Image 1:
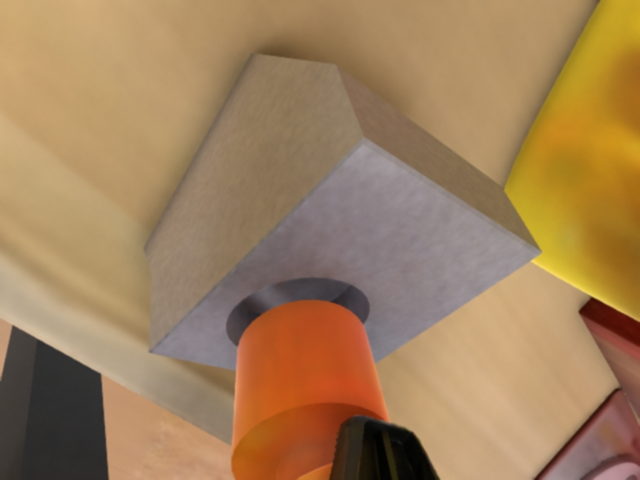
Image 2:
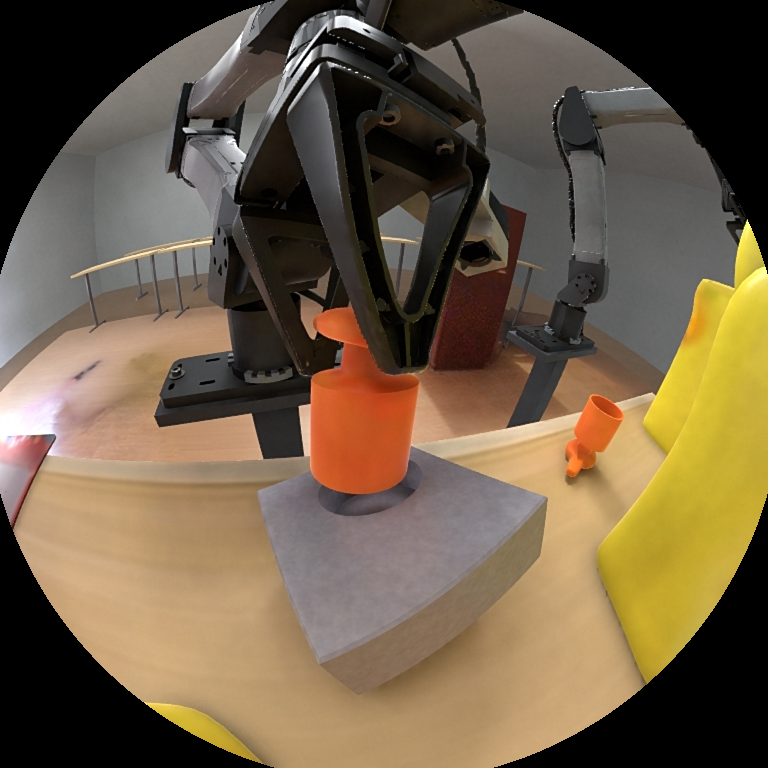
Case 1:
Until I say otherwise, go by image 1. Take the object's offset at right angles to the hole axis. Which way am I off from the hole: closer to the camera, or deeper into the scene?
Deeper into the scene.
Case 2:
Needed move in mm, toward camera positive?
2 mm
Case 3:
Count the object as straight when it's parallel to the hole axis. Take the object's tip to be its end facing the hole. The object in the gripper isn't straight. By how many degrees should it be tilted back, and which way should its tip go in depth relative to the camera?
16°, tip toward the camera
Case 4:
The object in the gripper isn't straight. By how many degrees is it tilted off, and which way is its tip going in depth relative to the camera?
16°, tip away from the camera
